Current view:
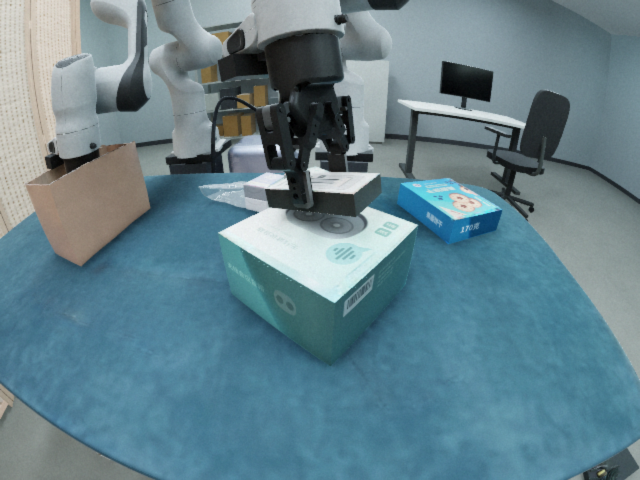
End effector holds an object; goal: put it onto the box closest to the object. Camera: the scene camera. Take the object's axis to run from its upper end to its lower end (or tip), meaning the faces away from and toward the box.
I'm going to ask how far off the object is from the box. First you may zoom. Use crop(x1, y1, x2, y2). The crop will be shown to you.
crop(170, 80, 510, 420)
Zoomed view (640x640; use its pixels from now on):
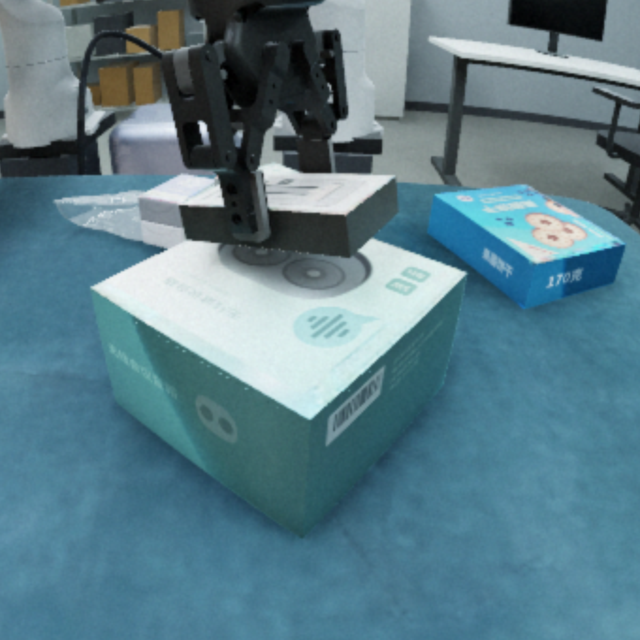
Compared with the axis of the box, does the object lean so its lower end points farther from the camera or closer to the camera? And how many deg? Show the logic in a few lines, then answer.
If it were straight, the object would be seen about 65° from end-on
It's seen about 71° from end-on
Its upper end leans 71 - 65 = 6° farther from the camera, so its lower end points closer to the camera
Answer: 6° closer
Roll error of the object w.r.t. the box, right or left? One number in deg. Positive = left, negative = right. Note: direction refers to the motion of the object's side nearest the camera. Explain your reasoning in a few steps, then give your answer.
Across its lower end, its midline runs from (218, 221) to (377, 233)
Matched to the box, that would run from (226, 217) to (371, 238)
So it's rolled about 8° right
Answer: -8
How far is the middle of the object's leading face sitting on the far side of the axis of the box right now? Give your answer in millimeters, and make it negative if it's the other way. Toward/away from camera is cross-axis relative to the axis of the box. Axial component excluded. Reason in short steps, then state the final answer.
Lower end at (291, 226), box at (283, 278)
Gap along the axis ≈ 23.7 mm
Pushed straight on, it lands at (290, 261)
Its miss has a component of 17.1 px farther from the camera
Scale that way ≈ 0.83 px/mm
Offset = 17.1 / 0.83 = 20.6 mm
Answer: 20.6
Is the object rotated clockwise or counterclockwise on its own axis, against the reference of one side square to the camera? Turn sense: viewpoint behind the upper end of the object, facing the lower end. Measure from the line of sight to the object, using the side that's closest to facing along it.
clockwise
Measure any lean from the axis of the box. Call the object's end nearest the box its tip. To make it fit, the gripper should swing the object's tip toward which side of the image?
Left
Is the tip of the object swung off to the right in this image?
Yes.
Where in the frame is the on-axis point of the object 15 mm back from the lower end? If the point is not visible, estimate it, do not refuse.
(287, 202)
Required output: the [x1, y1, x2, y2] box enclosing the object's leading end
[182, 203, 400, 258]
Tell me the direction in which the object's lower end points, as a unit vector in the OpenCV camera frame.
[0.14, 0.88, 0.45]
